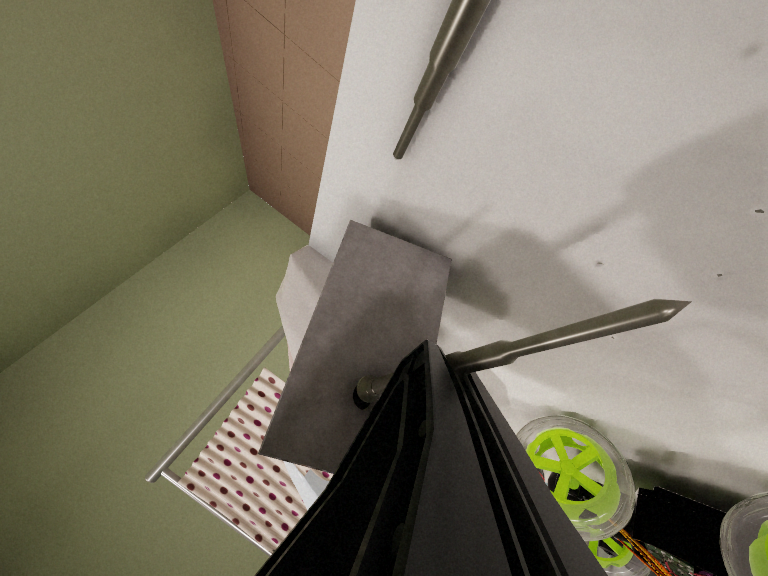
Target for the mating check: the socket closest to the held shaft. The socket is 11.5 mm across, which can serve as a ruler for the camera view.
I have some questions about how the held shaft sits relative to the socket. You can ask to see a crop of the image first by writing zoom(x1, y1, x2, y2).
zoom(320, 340, 420, 440)
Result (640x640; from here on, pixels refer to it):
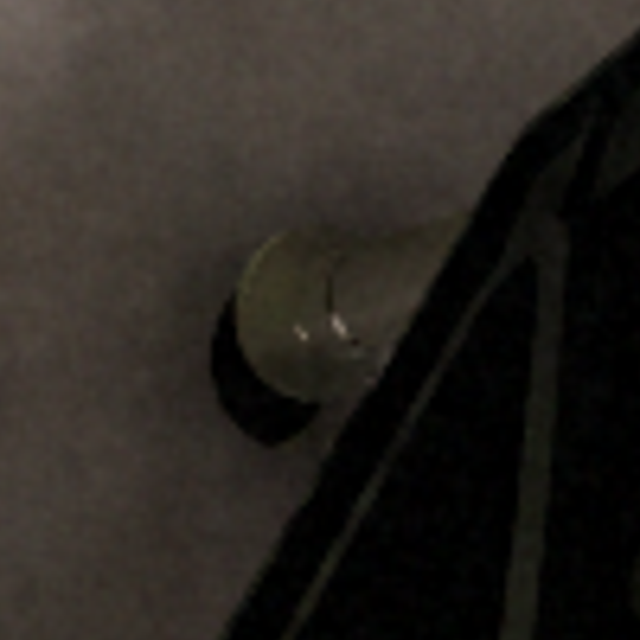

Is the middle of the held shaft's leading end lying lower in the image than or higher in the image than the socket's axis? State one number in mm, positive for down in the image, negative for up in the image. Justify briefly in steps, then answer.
Leading end at (308, 313), socket at (298, 354)
Gap along the axis ≈ 5.5 mm
Pushed straight in, it lands at (290, 318)
Its miss has a component of 36.0 px up in the image
Scale that way ≈ 16.38 px/mm
Offset = 36.0 / 16.38 = 2.2 mm
So: -2.2

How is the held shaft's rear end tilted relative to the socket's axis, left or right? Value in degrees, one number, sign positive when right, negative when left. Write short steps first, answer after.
Leading end at (308, 313)
10 mm back along its center line: (373, 296)
If it were straight, that would be at (345, 302)
The difference has a component of 28.0 px right
At about 16.81 px/mm, that's 28.0 / 16.81 = 1.7 mm
Its rear end leans asin(1.7 / 10) = 10° that way, so its leading end points left
So: 10

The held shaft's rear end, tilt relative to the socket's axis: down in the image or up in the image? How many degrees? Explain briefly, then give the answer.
Leading end at (308, 313)
10 mm back along its center line: (373, 296)
If it were straight, that would be at (345, 302)
The difference has a component of 7.1 px up in the image
At about 18.24 px/mm, that's 7.1 / 18.24 = 0.4 mm
Its rear end leans asin(0.4 / 10) = 2° that way, so its leading end points down in the image
So: up, 2°

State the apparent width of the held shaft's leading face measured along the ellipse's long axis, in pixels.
171 px

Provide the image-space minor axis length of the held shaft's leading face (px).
149 px

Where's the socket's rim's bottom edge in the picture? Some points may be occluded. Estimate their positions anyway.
(296, 452)

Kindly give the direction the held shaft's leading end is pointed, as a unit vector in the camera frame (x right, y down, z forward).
[-0.42, 0.39, 0.82]

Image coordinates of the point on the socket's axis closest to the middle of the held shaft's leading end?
(317, 351)
